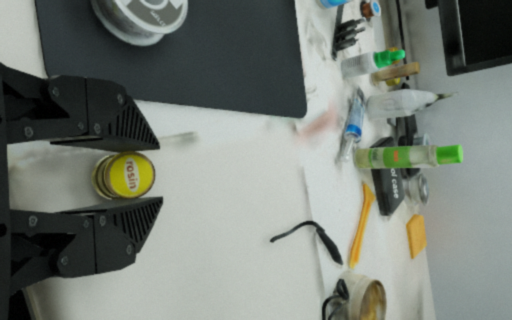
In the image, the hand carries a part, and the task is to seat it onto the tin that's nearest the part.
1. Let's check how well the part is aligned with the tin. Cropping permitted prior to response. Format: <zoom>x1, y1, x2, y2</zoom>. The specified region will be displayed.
<zoom>70, 130, 170, 230</zoom>
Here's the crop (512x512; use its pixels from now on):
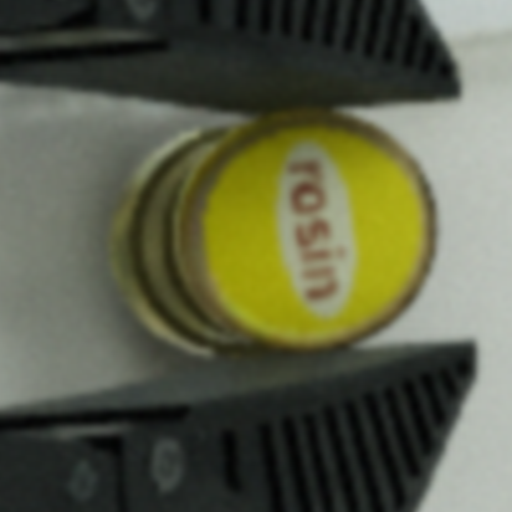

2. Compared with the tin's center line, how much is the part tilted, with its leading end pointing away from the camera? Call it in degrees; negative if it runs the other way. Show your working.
Leading end at [304, 231]
10 mm back along its center line: [317, 229]
If it were straight, that would be at [340, 228]
The difference has a component of 21.5 px towards the camera
At about 8.02 px/mm, that's 21.5 / 8.02 = 2.7 mm
Its tail end leans asin(2.7 / 10) = 16° that way, so its leading end points away from the camera
Final answer: 16

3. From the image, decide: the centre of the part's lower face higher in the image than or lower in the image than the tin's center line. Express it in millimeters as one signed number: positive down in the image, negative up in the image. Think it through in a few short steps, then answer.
Leading end at [304, 231], tin at [272, 238]
Gap along the axis ≈ 4.5 mm
Pushed straight on, it lands at [289, 232]
Its miss has a component of 4.5 px up in the image
Scale that way ≈ 7.86 px/mm
Offset = 4.5 / 7.86 = 0.6 mm
Final answer: -0.6
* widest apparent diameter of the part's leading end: 254 px
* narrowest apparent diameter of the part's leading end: 237 px
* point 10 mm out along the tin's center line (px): [306, 236]
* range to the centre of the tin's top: 22.8 cm
